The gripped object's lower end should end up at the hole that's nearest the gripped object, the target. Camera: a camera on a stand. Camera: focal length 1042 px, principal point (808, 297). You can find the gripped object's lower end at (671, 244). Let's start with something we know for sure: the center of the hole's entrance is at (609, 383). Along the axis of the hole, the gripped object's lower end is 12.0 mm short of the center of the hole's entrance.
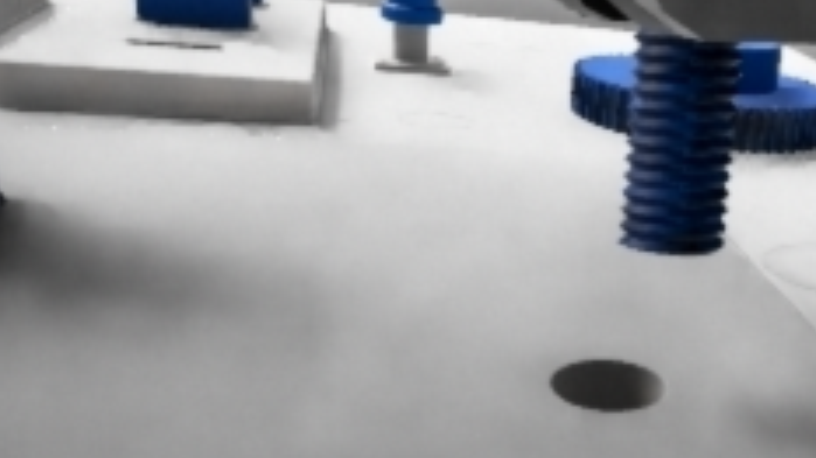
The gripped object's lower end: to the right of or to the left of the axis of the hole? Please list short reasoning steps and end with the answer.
Leading end at (671, 244), hole at (609, 383)
Gap along the axis ≈ 12.0 mm
Pushed straight in, it lands at (657, 382)
Its miss has a component of 47.1 px right
Scale that way ≈ 12.47 px/mm
Offset = 47.1 / 12.47 = 3.8 mm
Final answer: right
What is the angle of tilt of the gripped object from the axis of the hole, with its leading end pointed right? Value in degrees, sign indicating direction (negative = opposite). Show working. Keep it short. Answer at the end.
Leading end at (671, 244)
10 mm back along its center line: (682, 115)
If it were straight, that would be at (684, 118)
The difference has a component of 1.7 px left
At about 13.45 px/mm, that's 1.7 / 13.45 = 0.1 mm
Its top leans asin(0.1 / 10) = 1° that way, so its leading end points right
Final answer: 1
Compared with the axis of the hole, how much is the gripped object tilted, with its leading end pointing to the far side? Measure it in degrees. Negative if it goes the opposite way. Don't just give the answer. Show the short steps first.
If it were straight, the gripped object would be seen about 71° from end-on
It's seen about 79° from end-on
Its top leans 79 - 71 = 8° to the far side, so its leading end points to the near side
Final answer: -8
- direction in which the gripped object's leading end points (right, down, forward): [-0.12, 0.97, 0.23]
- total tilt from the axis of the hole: 7 degrees
